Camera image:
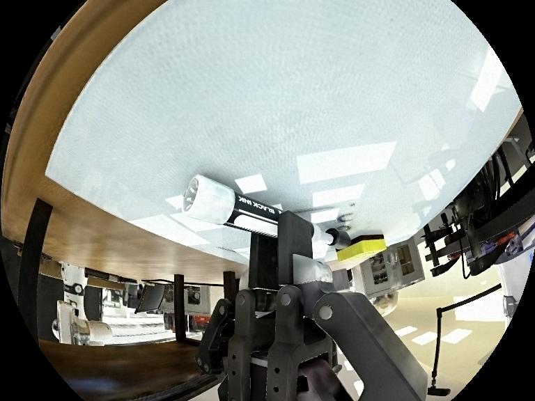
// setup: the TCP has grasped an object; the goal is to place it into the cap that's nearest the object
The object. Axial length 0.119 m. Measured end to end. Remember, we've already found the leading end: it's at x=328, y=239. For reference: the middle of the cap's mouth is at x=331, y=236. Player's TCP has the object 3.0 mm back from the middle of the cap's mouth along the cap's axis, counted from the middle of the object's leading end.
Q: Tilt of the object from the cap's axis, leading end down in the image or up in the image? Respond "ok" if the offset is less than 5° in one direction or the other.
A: ok

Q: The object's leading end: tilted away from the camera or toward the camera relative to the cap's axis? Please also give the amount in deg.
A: toward, 1°

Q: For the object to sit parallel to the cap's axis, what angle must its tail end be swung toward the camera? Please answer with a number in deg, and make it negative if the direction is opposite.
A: 1
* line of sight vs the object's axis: 28°
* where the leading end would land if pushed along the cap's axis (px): x=330, y=239
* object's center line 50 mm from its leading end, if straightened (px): x=294, y=229
